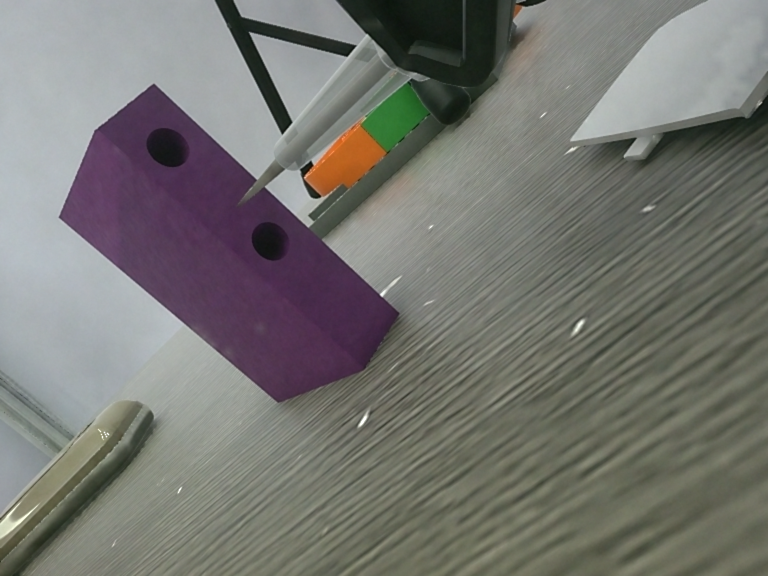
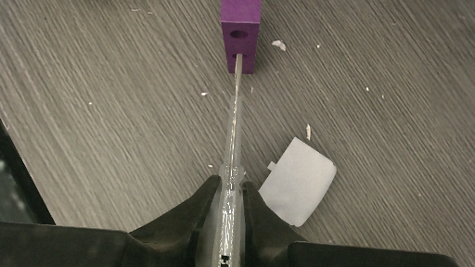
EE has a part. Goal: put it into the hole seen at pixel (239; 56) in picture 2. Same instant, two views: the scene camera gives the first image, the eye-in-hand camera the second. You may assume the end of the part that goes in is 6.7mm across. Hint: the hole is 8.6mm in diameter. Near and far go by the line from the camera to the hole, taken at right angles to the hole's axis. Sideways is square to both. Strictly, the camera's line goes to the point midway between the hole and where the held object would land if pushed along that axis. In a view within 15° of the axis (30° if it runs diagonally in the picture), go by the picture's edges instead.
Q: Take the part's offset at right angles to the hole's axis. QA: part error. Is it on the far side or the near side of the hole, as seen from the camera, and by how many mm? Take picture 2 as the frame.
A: Near side, 9.8 mm
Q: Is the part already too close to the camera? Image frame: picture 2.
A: Yes
